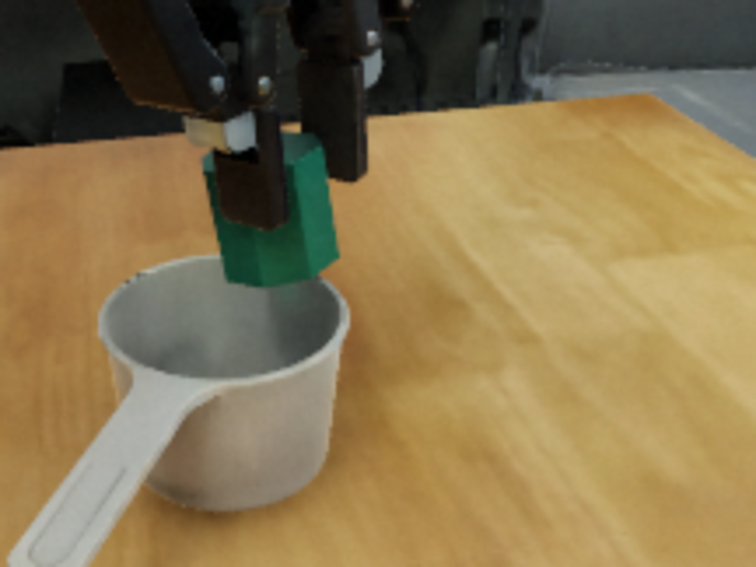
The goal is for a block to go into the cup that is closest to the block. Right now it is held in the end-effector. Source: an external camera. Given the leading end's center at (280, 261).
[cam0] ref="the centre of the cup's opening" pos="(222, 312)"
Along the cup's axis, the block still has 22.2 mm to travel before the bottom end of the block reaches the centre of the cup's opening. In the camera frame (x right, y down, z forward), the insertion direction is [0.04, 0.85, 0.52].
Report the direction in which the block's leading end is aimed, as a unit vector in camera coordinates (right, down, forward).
[0.19, 0.88, 0.43]
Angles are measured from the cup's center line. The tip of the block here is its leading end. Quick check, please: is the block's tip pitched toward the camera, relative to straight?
Yes
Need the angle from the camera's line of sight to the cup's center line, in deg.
59
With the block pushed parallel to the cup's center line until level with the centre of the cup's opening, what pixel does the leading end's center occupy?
(280, 318)
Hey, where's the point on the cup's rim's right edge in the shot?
(340, 309)
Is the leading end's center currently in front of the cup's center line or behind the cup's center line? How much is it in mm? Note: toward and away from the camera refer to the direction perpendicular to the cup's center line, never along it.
Unclear from this view: probably between 14.0 mm in front and 3.0 mm in front. I'd look again from closer, or from another side.
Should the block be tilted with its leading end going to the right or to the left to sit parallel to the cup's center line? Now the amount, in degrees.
9 degrees left
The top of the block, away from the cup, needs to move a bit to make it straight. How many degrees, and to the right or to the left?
9° to the right
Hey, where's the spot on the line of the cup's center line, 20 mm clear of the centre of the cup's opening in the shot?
(220, 261)
